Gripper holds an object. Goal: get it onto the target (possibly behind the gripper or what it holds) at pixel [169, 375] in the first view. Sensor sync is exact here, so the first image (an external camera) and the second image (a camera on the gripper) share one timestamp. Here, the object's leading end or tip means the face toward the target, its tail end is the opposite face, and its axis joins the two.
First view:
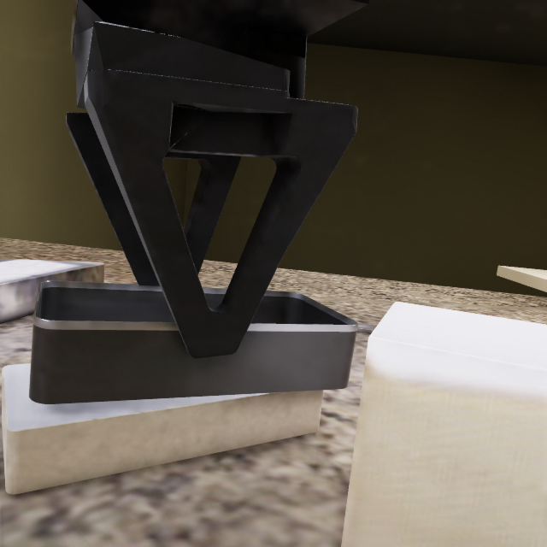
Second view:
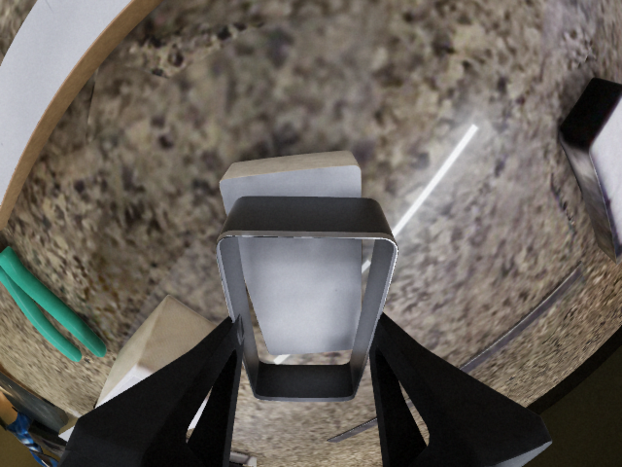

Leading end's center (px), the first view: [194, 365]
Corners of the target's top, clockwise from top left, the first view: [1, 364], [261, 343], [328, 385], [4, 433]
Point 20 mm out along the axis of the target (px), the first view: [173, 320]
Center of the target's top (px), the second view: [303, 285]
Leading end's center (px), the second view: [305, 304]
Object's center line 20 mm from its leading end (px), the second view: [305, 341]
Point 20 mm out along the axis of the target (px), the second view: [304, 320]
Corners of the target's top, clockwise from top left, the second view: [216, 178], [362, 163], [360, 349], [268, 356]
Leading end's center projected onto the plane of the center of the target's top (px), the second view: [305, 299]
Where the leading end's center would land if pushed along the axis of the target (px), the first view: [193, 373]

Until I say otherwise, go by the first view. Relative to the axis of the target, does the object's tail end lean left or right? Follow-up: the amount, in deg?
Right, 2°

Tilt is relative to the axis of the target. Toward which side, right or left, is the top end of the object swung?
right

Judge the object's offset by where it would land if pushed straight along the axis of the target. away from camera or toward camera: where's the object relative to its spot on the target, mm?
away from camera, 2.9 mm

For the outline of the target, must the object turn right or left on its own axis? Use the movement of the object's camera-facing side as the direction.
Right
